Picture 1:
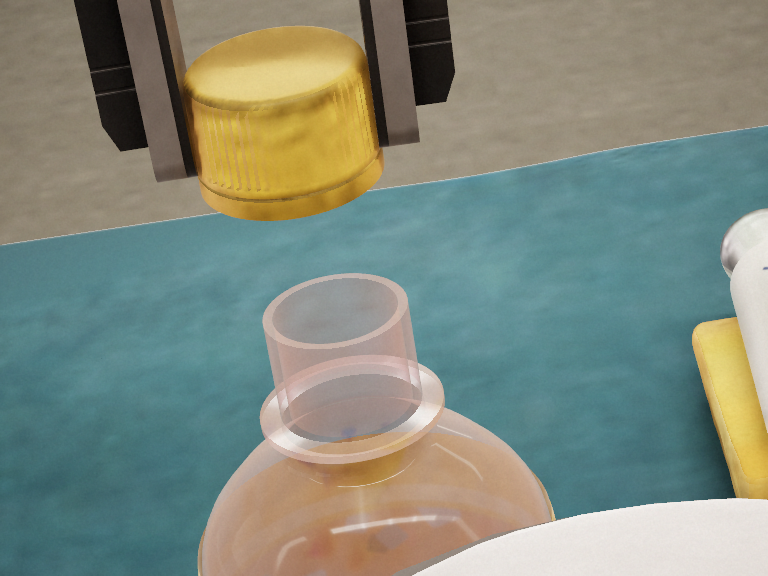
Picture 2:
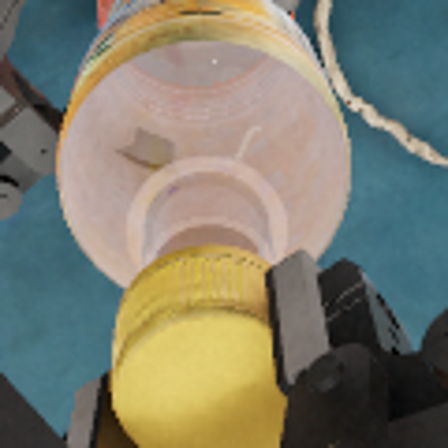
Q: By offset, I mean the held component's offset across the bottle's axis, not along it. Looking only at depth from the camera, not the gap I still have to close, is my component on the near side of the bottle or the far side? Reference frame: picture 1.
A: It's on the near side.
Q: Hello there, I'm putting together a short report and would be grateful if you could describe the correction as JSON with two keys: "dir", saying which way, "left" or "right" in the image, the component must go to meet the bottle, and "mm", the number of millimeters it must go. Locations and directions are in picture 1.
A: {"dir": "right", "mm": 3}
